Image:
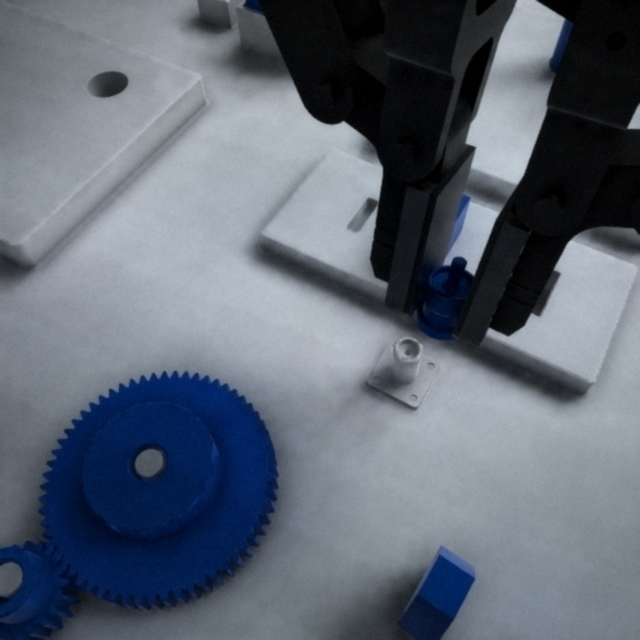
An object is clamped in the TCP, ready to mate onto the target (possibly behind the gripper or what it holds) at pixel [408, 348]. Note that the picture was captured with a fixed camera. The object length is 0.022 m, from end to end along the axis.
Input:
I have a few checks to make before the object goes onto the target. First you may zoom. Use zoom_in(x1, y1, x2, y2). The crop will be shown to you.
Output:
zoom_in(350, 240, 520, 410)
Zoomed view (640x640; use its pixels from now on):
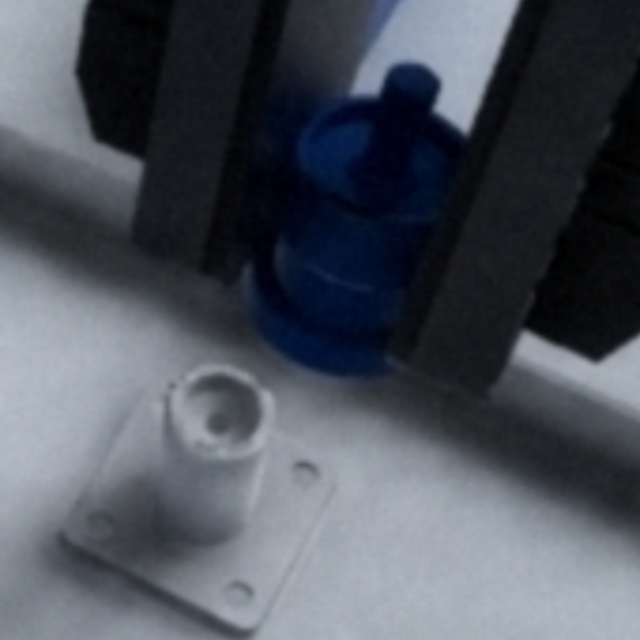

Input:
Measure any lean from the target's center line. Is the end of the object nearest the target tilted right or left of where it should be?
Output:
left

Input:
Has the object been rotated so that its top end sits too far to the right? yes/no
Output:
yes

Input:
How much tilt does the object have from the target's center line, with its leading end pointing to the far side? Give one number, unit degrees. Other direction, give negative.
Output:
-10

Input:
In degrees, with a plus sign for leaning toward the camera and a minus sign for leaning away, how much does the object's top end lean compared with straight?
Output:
-10°

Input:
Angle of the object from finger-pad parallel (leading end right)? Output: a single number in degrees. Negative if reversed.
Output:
0

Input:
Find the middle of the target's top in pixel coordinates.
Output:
[220, 409]

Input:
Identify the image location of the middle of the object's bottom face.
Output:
[339, 307]

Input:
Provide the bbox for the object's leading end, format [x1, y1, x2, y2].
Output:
[242, 235, 438, 383]

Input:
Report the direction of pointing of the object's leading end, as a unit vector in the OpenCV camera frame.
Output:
[-0.06, 0.66, 0.75]

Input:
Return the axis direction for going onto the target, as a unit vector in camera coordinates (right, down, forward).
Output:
[0.02, 0.53, 0.84]

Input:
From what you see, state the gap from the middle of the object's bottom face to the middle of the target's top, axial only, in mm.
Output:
16 mm

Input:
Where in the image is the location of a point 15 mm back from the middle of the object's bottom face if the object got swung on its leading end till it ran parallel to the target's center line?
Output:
[374, 182]

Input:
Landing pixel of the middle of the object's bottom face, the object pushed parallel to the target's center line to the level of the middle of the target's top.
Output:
[308, 418]
